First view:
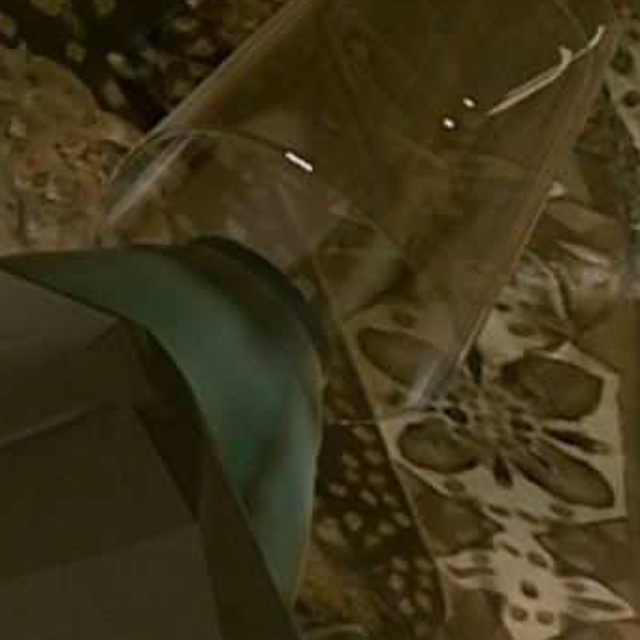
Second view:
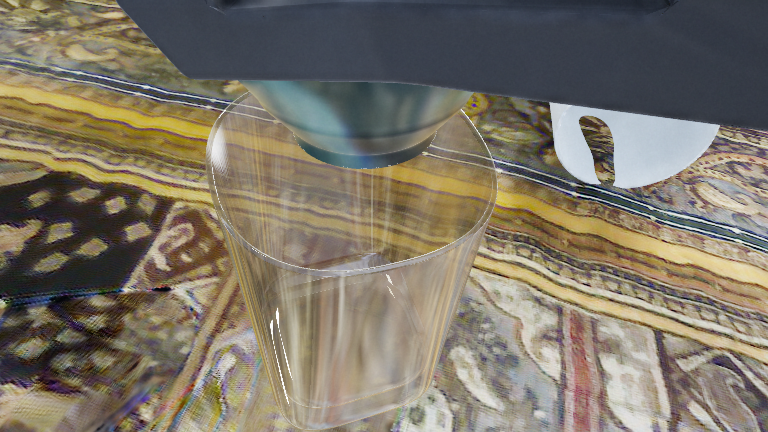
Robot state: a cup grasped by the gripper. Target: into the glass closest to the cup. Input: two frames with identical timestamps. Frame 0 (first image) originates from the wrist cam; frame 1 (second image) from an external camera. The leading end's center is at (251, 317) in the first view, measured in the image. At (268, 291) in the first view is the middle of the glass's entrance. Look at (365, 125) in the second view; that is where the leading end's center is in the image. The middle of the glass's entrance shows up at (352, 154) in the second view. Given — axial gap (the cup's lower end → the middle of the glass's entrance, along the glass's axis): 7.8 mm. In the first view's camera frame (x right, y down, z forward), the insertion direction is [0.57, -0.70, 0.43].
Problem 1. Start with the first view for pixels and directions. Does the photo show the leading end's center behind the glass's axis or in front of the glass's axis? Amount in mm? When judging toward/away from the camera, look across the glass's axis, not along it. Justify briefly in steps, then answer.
The first view: leading end at (251, 317), glass at (268, 291)
The second view: leading end at (365, 125), glass at (352, 154)
Let g be the gap along the axis, d the offset away from the first view's camera, and s the offset to the right in the first view
s ≈ 0.2 mm
In the first view it looks 5.0 mm out along the axis: 0.85 g + 0.52 d = 5.0
In the second view it looks 2.7 mm across the axis (right is positive): -0.84 d + 0.54 s = 2.7
Solving: g = 7.8 mm, d = -3.1 mm
Final answer: in front, 3.1 mm
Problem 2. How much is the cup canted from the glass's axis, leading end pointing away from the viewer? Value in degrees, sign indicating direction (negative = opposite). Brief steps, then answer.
If it were straight, the cup would be seen about 60° from end-on
It's seen about 60° from end-on
Its back end leans 60 - 60 = 0°
Final answer: 0
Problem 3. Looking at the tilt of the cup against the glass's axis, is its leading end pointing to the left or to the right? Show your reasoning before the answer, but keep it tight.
Leading end at (251, 317)
10 mm back along its center line: (212, 354)
If it were straight, that would be at (219, 360)
The difference has a component of 8.8 px to the left
At about 6.25 px/mm, that's 8.8 / 6.25 = 1.4 mm
Its back end leans asin(1.4 / 10) = 8° that way, so its leading end points to the right
Final answer: right
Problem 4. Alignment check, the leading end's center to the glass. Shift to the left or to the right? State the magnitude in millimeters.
left, 0.2 mm
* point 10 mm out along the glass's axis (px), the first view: (238, 333)
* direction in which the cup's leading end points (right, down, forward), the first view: [0.68, -0.60, 0.42]
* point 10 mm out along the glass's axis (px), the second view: (353, 121)
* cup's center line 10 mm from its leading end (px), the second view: (364, 86)
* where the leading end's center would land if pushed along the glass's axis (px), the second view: (363, 150)
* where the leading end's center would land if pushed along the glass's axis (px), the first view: (275, 284)
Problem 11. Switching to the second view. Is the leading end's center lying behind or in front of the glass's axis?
behind
